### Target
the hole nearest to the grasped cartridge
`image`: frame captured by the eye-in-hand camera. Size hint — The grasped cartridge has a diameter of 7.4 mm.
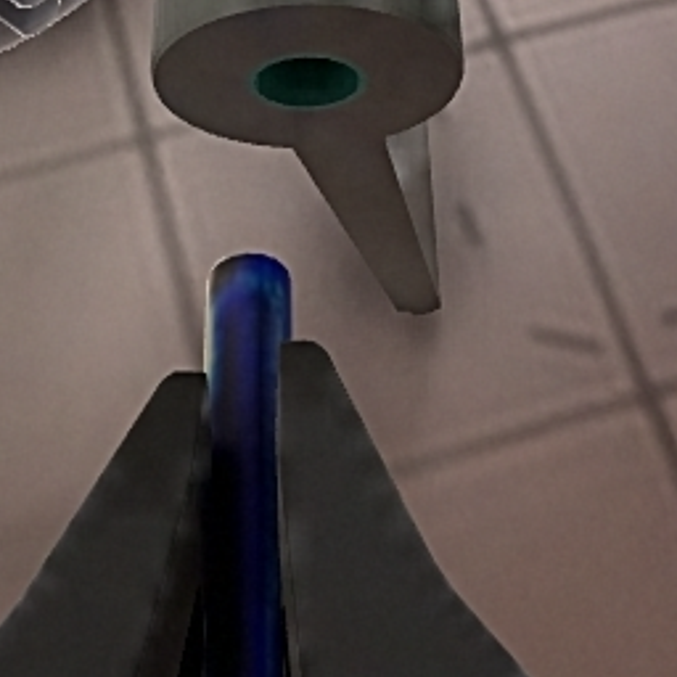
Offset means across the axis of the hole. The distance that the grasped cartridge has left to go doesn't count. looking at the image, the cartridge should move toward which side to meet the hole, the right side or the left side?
the right side
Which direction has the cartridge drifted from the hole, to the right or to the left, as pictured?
It has drifted to the left.
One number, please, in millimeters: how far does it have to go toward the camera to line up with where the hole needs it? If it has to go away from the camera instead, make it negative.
+13.6 mm
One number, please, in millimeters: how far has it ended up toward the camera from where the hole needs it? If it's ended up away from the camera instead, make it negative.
-13.6 mm
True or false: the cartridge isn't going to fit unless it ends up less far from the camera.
True
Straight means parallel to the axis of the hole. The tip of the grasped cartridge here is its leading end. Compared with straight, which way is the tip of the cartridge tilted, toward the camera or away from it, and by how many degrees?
Away from the camera, 14°
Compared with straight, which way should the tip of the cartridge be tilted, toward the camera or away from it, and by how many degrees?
Toward the camera, 14°
